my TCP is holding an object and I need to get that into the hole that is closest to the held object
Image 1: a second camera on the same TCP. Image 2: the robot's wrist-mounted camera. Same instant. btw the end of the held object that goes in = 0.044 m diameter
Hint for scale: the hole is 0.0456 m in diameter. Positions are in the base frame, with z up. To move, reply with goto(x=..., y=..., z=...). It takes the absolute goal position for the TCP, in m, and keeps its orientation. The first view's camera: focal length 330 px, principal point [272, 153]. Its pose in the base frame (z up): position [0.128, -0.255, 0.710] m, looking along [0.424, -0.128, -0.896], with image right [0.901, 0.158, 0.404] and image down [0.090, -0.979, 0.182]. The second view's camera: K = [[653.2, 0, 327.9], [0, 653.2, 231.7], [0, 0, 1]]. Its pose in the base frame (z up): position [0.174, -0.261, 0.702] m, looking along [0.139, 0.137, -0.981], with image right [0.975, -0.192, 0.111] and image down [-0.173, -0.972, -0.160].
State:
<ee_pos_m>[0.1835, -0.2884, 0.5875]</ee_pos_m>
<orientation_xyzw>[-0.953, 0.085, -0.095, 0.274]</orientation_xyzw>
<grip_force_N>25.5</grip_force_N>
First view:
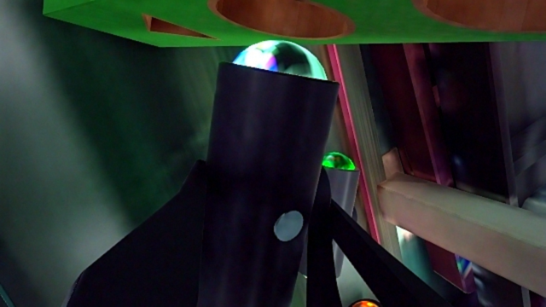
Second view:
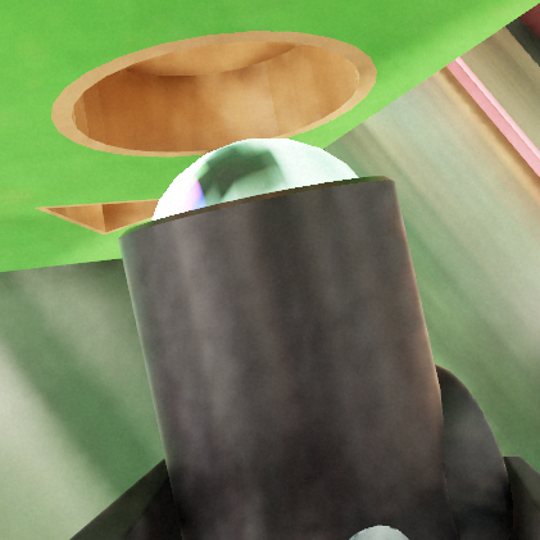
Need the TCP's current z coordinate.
0.5875 m
